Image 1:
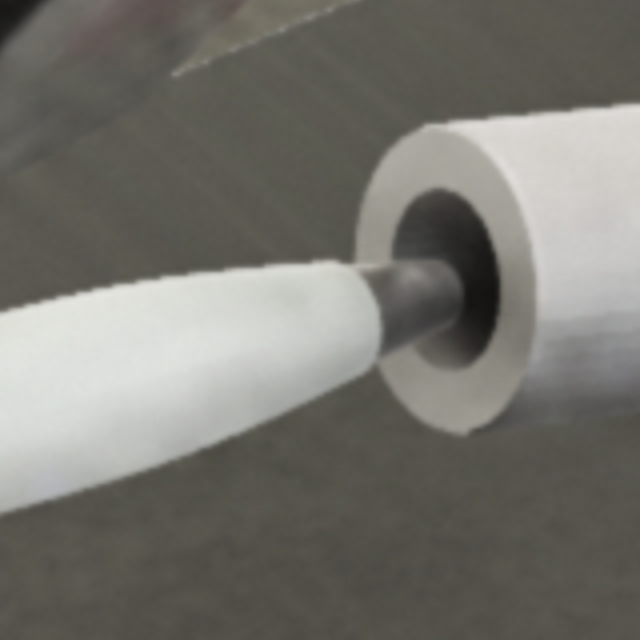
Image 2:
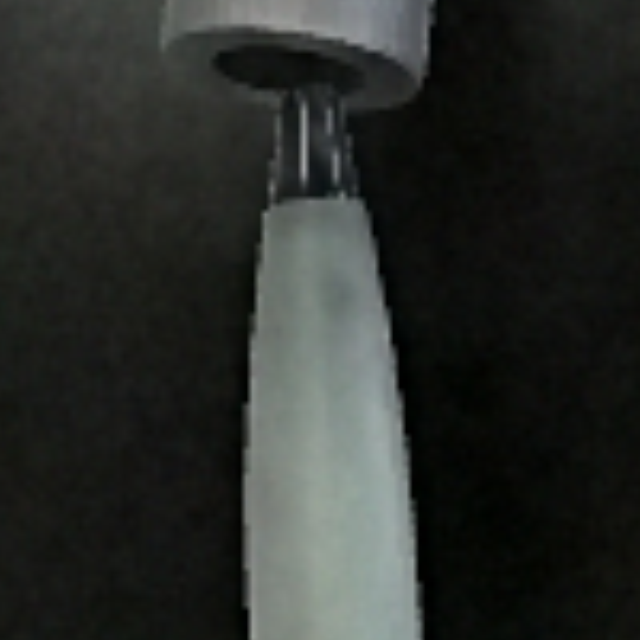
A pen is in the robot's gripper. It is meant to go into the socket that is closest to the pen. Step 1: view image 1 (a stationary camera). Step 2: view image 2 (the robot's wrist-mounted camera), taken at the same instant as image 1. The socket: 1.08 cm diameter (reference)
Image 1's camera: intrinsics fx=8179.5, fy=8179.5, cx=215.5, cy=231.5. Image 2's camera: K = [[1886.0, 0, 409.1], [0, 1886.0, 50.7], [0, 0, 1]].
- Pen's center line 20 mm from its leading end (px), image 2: [323, 382]
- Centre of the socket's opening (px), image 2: [290, 72]
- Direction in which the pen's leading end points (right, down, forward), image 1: [0.72, -0.19, 0.67]
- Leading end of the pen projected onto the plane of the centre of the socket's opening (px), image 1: [459, 290]
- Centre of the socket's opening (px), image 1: [444, 280]
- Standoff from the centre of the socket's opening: 1 mm
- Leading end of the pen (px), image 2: [309, 91]
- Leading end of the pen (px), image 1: [442, 291]
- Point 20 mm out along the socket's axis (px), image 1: [165, 310]
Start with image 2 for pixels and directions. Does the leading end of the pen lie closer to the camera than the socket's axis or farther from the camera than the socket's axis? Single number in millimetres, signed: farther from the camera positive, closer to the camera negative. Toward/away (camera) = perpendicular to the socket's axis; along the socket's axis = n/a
0
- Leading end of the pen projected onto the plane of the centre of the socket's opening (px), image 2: [312, 73]
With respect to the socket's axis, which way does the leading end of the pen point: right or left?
Left
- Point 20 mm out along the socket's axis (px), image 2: [249, 359]
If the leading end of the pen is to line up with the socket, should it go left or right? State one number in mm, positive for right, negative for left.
-2
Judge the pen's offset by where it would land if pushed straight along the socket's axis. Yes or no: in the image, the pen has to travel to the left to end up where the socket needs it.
Yes
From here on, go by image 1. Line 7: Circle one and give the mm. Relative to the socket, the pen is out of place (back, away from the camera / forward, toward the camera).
Forward, toward the camera, 1 mm
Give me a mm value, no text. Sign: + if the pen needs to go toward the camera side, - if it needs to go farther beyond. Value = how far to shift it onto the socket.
-1
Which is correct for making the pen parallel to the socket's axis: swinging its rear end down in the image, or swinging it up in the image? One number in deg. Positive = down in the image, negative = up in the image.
-6.6
